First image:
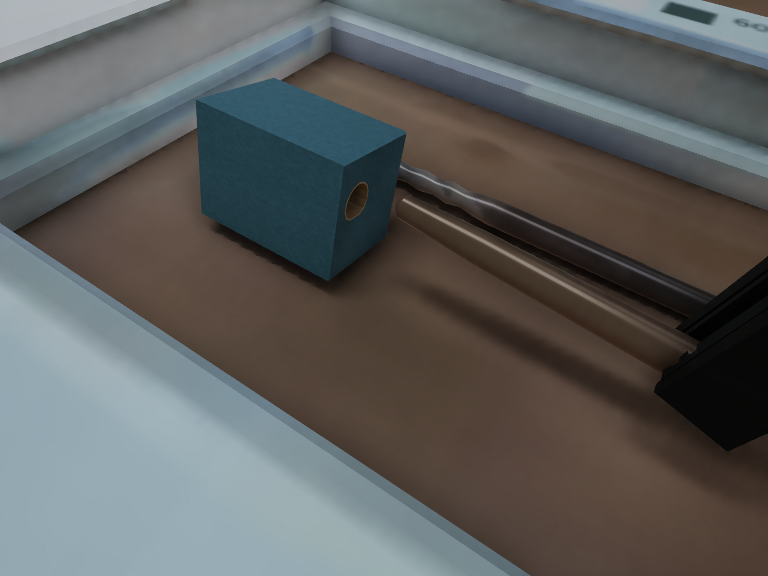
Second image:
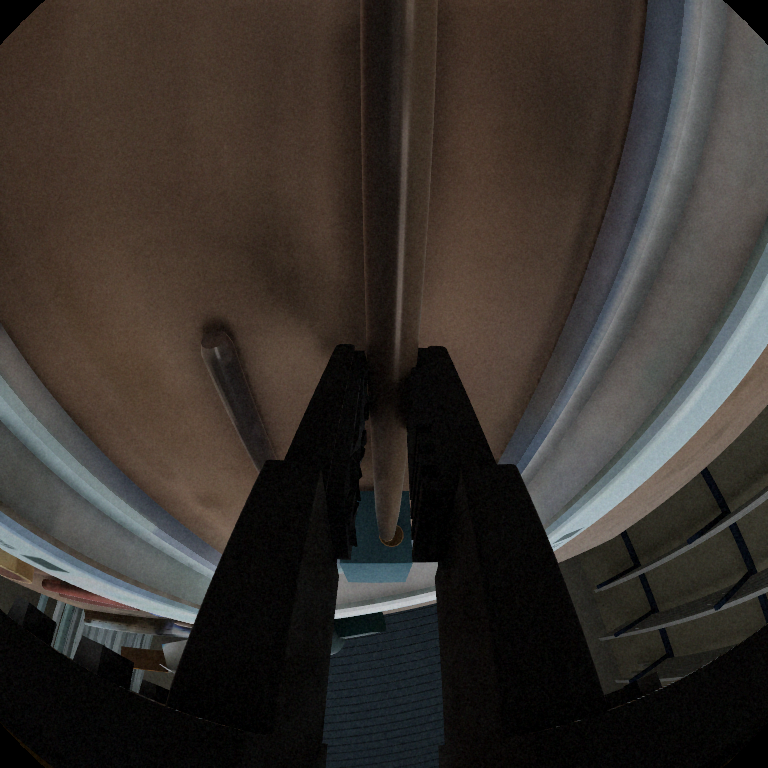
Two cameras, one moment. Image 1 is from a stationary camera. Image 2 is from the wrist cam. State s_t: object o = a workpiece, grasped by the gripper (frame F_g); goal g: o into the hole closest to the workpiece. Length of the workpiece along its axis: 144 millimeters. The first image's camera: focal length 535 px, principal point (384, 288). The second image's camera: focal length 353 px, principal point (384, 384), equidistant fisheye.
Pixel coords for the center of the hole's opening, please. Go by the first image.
(357, 201)
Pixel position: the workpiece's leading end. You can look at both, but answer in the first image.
(398, 203)
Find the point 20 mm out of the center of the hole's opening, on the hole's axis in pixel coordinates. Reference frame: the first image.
(432, 236)
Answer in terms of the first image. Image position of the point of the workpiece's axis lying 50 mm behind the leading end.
(606, 317)
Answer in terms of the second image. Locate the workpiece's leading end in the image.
(386, 534)
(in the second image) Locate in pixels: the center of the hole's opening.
(390, 535)
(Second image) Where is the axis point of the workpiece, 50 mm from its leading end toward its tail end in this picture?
(389, 455)
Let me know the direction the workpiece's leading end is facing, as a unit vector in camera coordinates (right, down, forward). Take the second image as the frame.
[-0.01, 0.73, 0.68]
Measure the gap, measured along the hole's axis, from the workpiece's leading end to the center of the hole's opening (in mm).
9.4 mm
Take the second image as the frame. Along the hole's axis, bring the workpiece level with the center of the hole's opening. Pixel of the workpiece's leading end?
(386, 542)
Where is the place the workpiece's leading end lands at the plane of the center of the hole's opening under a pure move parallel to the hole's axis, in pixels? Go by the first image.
(363, 187)
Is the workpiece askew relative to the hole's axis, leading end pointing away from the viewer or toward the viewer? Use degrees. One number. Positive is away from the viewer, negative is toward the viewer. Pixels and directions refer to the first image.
-3
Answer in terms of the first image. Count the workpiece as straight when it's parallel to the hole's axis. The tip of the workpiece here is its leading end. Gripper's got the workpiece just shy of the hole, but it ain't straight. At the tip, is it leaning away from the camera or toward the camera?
Toward
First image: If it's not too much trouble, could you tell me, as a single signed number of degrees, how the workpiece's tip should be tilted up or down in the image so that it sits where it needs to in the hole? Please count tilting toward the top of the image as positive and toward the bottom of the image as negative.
-4°
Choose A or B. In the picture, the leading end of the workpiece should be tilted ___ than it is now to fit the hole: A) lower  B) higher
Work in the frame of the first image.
A
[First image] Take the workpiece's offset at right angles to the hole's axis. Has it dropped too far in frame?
No
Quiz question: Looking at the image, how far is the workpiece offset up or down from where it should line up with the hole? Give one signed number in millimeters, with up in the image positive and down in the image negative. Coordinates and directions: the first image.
+3.4 mm
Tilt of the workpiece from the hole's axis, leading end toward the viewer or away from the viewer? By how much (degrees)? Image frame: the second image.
Toward, 5°
